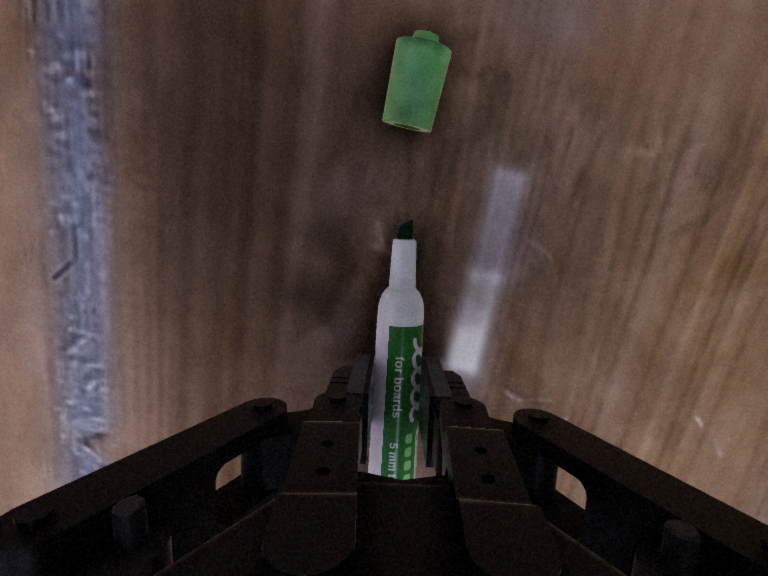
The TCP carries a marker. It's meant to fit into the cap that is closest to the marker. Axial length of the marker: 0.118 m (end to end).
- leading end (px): (408, 219)
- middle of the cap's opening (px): (406, 126)
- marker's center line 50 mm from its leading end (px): (400, 362)
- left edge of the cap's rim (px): (391, 123)
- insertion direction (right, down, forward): [0.21, -0.94, -0.28]
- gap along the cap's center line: 28.4 mm
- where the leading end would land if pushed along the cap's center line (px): (428, 132)
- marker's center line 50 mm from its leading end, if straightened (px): (377, 353)
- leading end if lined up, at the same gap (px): (387, 215)
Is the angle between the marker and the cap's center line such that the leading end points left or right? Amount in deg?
left, 10°
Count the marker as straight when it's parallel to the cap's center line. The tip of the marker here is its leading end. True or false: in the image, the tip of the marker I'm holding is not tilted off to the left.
False
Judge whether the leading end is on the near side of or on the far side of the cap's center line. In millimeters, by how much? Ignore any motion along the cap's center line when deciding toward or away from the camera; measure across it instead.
Hard to tell from this view: somewhere between 4.0 mm to the near side and 11.0 mm to the far side. A closer look or another angle would help.
